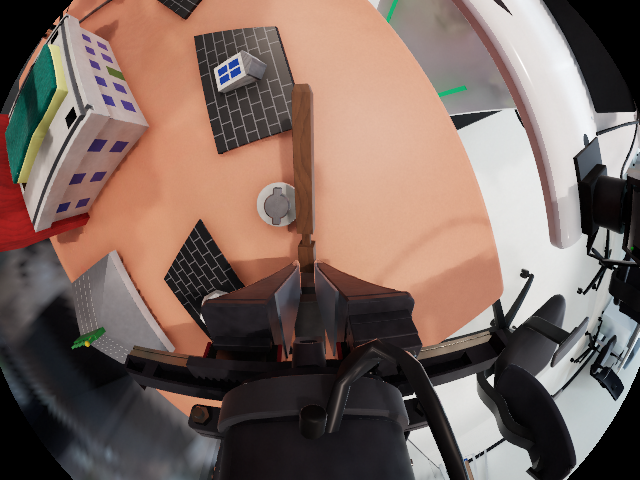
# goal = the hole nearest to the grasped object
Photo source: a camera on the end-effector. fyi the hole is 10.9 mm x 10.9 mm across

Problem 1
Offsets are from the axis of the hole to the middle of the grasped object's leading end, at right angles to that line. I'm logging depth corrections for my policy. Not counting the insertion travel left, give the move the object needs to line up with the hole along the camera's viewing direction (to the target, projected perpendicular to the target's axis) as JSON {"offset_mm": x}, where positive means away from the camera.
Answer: {"offset_mm": -3.4}
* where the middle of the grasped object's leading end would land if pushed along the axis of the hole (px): (309, 288)
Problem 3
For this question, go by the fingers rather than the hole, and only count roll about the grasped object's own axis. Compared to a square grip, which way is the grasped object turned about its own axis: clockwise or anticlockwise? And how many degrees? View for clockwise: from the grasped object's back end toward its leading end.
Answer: Unclear from this view: somewhere between 24° clockwise and 8° anticlockwise. I'd look again from closer, or from another side.
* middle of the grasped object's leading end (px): (307, 268)
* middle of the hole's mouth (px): (309, 290)
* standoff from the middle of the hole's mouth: 14.8 mm
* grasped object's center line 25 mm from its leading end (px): (306, 236)
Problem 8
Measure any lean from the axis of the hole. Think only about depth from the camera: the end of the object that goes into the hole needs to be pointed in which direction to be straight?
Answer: Toward the camera
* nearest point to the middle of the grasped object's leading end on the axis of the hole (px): (307, 270)
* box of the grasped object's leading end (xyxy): [299, 264, 316, 273]
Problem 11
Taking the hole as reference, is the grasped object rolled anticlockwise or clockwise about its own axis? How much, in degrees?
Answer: Hard to tell from this view: probably between 36° clockwise and 4° clockwise. A closer look or another angle would help.
